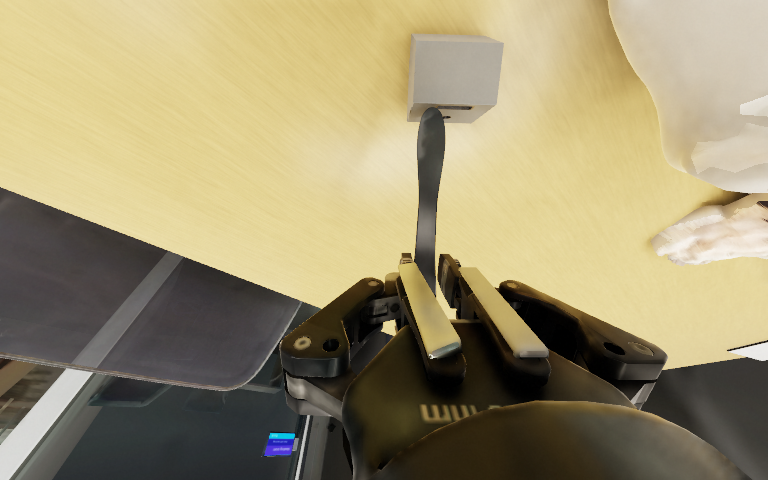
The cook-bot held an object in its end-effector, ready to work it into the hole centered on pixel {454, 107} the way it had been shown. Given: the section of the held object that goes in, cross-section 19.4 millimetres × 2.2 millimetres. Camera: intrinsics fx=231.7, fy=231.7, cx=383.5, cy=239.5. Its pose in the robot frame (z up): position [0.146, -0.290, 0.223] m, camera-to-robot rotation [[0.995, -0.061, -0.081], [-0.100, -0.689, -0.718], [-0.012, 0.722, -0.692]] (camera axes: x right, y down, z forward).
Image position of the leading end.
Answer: (432, 107)
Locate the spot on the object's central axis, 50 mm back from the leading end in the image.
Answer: (428, 181)
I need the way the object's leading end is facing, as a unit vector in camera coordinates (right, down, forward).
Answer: [0.03, -0.99, -0.10]
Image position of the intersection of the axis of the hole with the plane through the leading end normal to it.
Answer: (454, 109)
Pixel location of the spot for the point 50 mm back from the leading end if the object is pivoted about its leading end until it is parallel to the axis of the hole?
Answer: (427, 182)
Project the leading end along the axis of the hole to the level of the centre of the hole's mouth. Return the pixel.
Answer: (432, 105)
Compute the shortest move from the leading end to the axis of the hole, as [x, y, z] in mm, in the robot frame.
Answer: [15.5, -3.6, -2.5]
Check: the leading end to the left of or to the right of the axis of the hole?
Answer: Left
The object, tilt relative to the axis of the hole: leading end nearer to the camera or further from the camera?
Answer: Further
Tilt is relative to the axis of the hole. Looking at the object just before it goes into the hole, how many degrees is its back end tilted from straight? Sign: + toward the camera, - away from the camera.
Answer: +7°
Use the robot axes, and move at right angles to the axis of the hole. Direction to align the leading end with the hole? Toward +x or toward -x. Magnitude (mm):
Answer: +x, 15.5 mm
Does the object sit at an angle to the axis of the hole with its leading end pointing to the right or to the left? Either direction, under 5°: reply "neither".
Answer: neither
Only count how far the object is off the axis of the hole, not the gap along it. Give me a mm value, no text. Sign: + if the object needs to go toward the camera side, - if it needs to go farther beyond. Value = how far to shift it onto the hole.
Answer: -6.4
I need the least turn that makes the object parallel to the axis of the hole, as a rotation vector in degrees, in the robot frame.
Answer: [7, -1, 0]
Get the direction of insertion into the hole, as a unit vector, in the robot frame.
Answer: [0.10, 0.83, -0.56]
